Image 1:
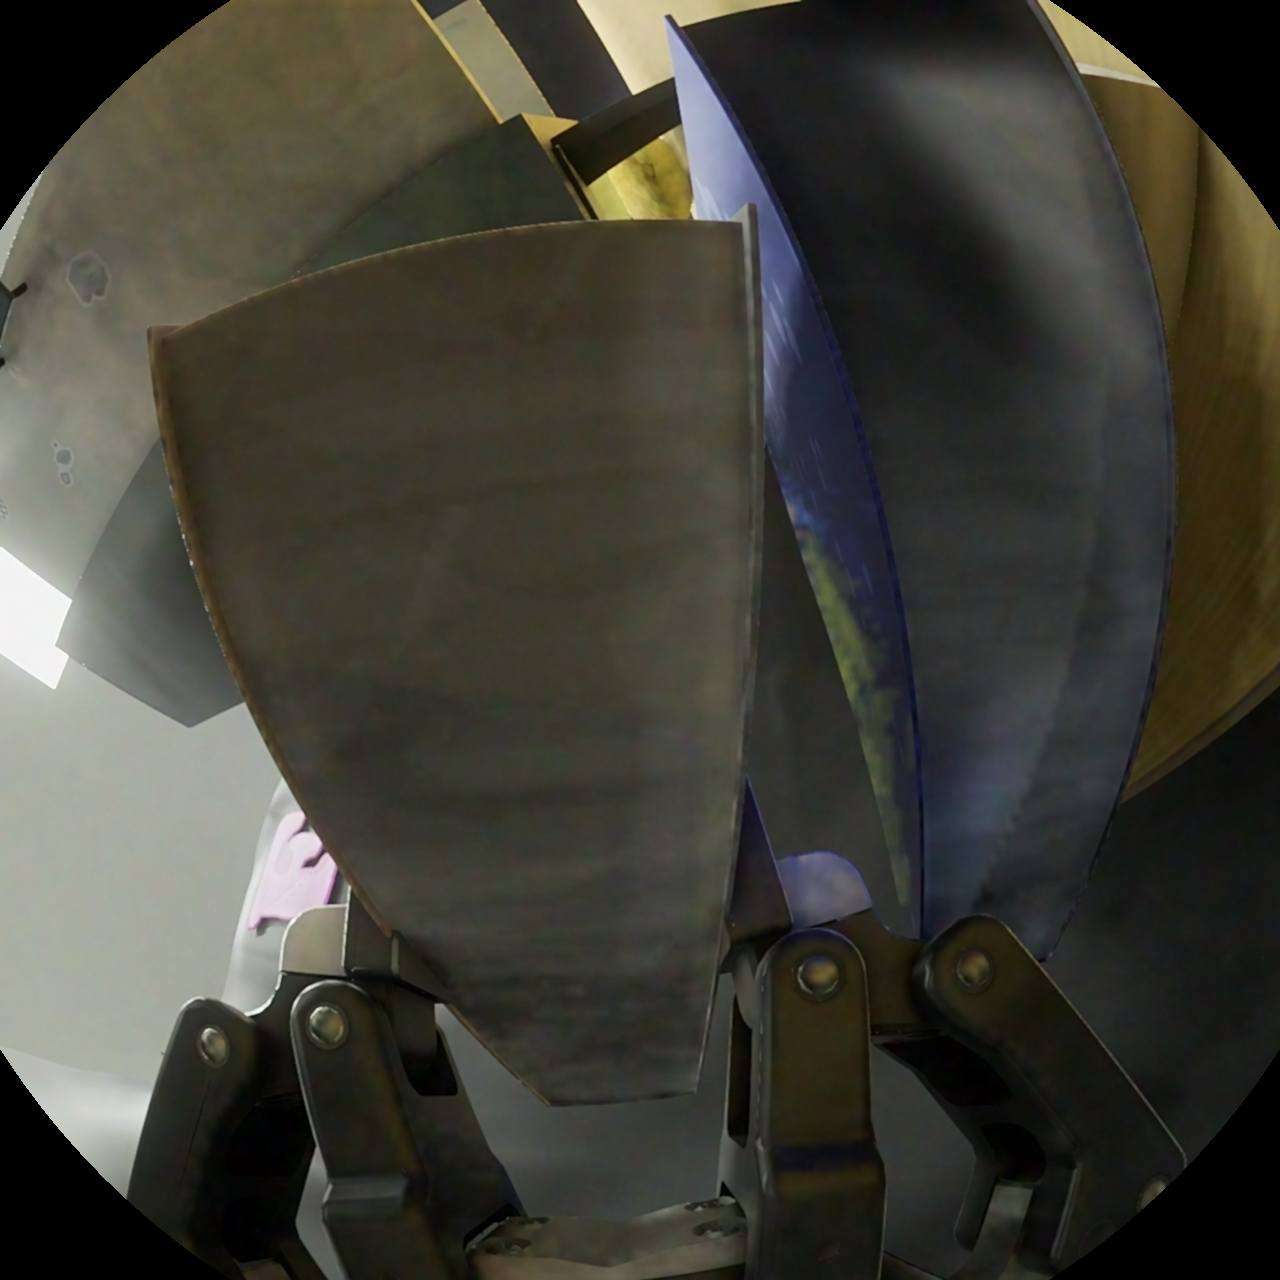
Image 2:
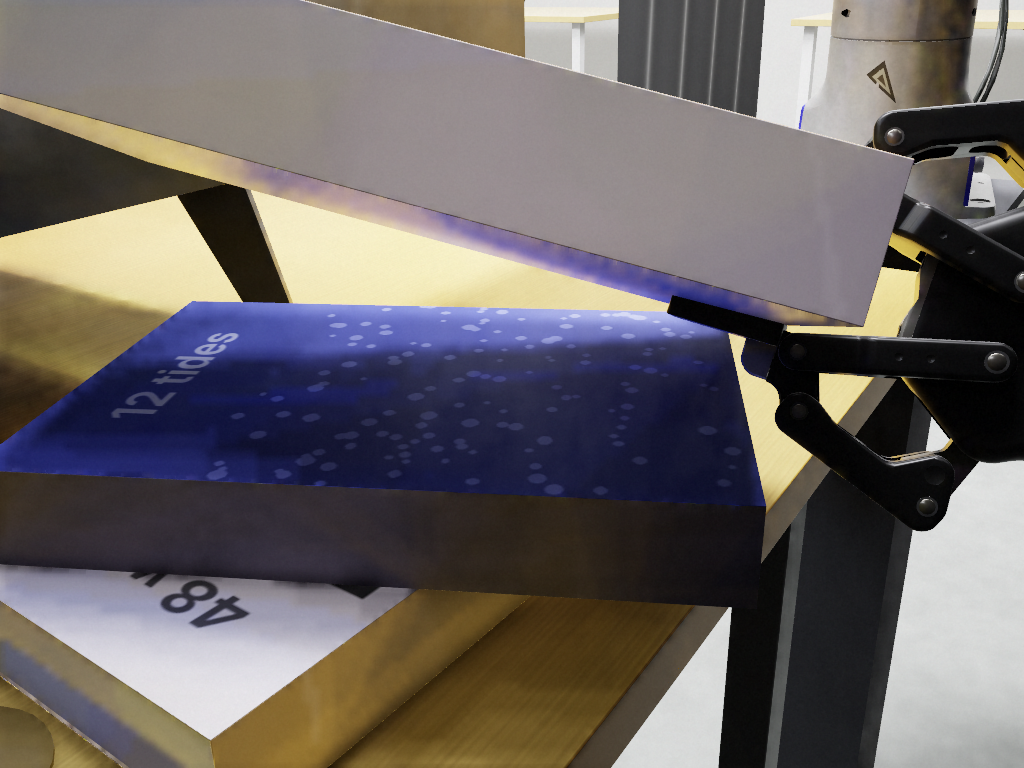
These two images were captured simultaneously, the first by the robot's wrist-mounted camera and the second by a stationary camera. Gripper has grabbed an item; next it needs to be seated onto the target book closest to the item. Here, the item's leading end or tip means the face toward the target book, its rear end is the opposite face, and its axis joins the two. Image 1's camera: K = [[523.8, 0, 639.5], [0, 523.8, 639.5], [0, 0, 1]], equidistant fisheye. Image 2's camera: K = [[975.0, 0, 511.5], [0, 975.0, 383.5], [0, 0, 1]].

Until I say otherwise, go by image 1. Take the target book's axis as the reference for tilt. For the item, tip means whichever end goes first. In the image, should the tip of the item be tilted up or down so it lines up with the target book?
up

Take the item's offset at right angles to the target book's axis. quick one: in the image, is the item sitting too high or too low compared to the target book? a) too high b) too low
b

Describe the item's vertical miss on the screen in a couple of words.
Too far down

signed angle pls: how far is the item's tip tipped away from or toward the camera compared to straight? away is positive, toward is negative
+21°
